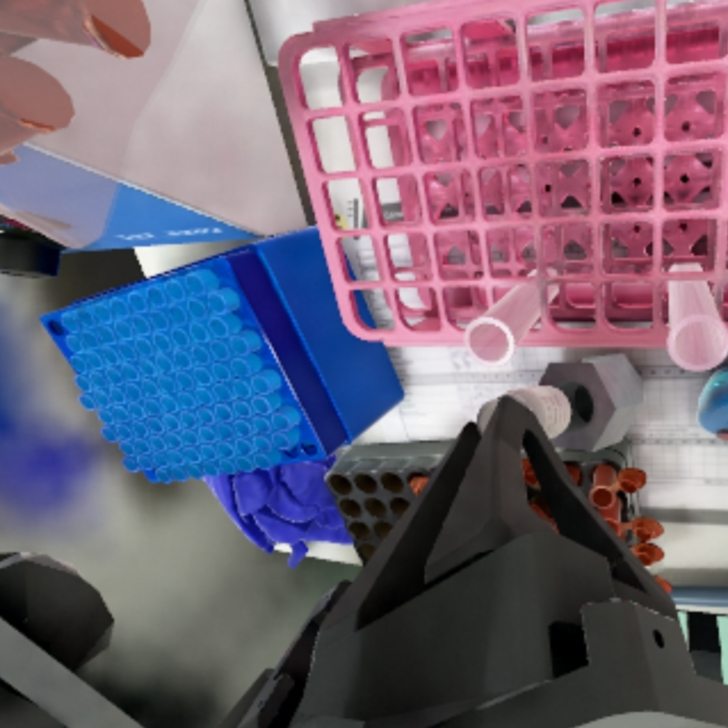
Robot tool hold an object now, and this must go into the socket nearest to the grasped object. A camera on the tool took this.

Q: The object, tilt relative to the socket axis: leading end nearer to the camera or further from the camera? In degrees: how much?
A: 5° further
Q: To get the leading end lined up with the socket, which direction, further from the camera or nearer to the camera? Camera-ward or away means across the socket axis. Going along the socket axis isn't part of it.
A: Nearer
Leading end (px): [549, 411]
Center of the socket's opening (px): [570, 406]
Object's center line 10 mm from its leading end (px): [538, 413]
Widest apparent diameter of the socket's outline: 52 px
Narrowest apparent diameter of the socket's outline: 45 px
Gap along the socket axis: 12.3 mm
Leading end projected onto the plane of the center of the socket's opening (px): [563, 408]
